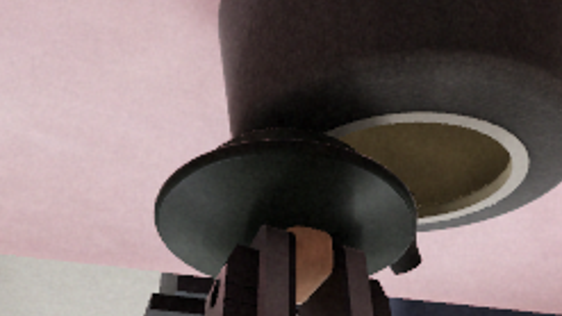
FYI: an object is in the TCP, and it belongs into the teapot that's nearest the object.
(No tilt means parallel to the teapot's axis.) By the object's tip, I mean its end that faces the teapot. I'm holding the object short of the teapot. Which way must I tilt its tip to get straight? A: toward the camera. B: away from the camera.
A

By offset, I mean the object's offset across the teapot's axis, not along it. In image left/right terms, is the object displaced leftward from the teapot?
Yes

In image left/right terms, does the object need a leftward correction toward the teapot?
No

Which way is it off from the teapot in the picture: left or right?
Left

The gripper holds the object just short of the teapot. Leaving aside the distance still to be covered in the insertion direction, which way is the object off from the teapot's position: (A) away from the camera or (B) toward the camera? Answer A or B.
B
